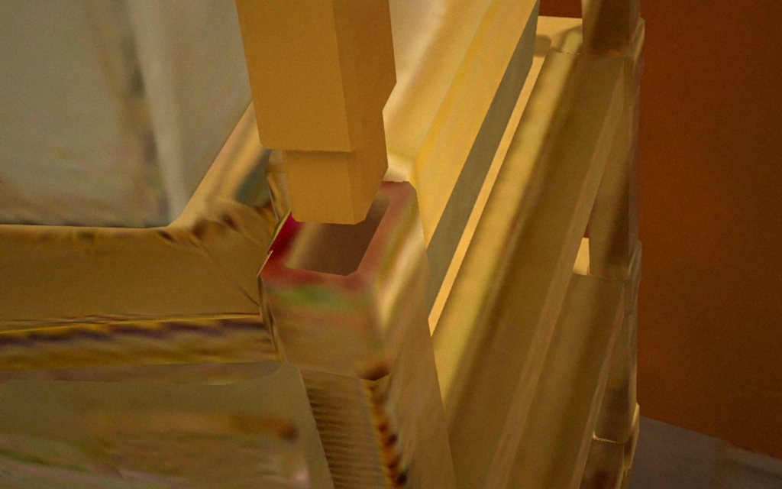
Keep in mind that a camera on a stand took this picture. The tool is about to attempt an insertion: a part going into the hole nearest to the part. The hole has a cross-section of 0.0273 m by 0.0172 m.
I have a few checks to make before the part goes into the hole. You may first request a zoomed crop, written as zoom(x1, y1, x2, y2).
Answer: zoom(120, 0, 530, 410)
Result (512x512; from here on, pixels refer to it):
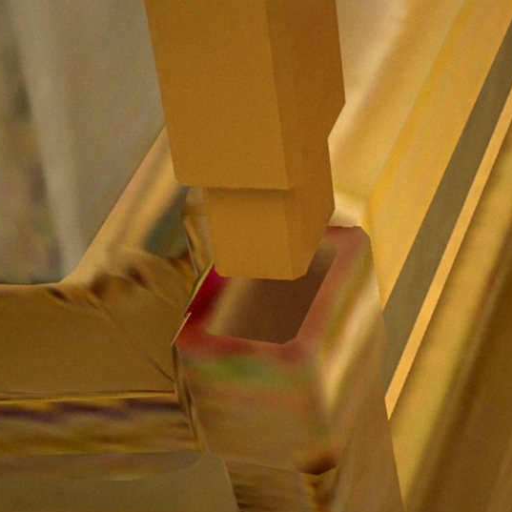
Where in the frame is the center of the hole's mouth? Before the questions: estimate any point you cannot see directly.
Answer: (273, 286)
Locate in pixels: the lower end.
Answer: (276, 238)
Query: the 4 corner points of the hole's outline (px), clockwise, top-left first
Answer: (255, 231), (343, 241), (291, 346), (198, 333)
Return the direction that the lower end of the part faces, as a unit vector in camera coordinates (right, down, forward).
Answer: [0.09, 0.83, 0.55]
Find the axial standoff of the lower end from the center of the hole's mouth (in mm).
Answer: 5.0 mm
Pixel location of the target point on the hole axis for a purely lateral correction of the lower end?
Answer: (268, 264)
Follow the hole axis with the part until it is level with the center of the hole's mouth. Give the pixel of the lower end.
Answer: (281, 259)
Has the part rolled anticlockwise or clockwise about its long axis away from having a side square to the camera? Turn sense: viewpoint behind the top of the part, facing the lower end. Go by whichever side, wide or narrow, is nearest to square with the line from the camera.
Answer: clockwise
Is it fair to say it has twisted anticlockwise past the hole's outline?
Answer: Yes
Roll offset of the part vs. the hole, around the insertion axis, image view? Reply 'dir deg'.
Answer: ccw 7
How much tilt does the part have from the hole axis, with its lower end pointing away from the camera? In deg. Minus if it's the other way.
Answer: -9
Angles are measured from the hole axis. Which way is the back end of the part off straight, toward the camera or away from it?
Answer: Away from the camera, by 9°.
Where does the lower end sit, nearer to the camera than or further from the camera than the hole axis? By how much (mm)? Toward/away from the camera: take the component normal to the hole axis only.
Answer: further, 6.5 mm
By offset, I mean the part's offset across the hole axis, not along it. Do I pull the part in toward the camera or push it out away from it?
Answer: Pull it in toward the camera, 6.5 mm.
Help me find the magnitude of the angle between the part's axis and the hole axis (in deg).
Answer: 10°
